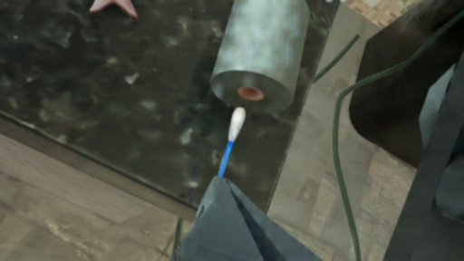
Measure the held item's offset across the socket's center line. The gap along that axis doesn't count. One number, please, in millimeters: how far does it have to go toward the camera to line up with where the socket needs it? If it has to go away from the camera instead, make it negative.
+4 mm
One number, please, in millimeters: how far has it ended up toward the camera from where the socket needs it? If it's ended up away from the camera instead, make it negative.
-4 mm
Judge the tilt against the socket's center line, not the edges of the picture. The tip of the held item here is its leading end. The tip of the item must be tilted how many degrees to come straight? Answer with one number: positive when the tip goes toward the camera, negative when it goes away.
-8.9°
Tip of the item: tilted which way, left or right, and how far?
2.8° to the right
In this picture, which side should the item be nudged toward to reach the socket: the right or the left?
It should be nudged toward the right.
